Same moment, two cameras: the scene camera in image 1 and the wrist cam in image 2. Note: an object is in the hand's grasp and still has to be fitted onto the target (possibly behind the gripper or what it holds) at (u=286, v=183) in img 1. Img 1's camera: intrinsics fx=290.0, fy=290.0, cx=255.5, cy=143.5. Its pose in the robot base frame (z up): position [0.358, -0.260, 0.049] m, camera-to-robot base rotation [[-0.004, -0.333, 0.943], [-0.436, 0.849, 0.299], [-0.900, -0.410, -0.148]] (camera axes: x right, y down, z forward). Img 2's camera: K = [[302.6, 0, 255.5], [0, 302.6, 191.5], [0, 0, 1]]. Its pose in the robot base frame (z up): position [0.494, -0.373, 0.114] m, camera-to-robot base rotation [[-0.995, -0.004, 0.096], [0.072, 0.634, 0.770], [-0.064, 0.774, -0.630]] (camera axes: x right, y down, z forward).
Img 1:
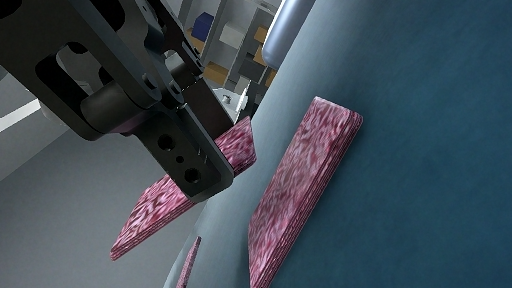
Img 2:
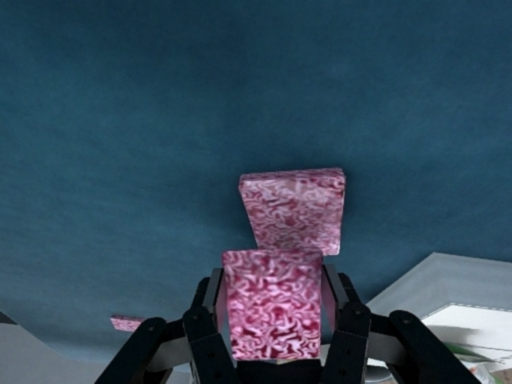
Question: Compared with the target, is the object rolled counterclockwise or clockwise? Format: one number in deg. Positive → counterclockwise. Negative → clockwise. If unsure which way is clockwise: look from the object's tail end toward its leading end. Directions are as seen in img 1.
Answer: -4
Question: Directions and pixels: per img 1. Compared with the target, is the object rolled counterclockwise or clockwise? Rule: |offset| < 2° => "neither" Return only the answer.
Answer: Clockwise
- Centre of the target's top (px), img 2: (295, 224)
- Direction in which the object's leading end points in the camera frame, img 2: [0.01, -0.39, 0.92]
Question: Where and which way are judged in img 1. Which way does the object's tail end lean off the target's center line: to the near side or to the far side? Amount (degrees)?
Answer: 17° to the near side
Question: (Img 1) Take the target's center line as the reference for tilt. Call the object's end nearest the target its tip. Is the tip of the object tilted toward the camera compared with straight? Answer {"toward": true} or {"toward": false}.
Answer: {"toward": false}
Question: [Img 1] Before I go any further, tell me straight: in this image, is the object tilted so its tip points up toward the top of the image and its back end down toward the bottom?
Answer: No
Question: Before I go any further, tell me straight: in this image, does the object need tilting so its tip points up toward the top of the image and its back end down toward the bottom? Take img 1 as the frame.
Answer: Yes
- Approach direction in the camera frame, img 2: [0.06, -0.77, 0.63]
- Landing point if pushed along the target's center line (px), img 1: (260, 213)
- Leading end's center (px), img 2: (275, 306)
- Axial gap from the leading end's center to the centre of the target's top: 43.2 mm
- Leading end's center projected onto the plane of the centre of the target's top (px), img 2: (276, 246)
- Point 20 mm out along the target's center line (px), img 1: (249, 166)
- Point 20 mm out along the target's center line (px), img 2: (296, 252)
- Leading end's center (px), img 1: (188, 184)
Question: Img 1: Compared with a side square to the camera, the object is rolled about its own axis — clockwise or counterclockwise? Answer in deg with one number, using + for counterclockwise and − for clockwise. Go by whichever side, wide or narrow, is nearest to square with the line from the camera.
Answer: -25
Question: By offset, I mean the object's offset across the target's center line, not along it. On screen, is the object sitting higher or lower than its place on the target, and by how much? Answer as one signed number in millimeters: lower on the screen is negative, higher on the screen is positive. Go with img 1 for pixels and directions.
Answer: -20.1 mm
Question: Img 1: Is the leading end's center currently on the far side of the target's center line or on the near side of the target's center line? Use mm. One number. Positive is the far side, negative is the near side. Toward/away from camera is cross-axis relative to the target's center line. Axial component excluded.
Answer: 24.4
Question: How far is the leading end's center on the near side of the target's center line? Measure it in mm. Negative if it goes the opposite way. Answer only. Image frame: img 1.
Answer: -24.4
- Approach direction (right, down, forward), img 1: [0.90, 0.41, 0.15]
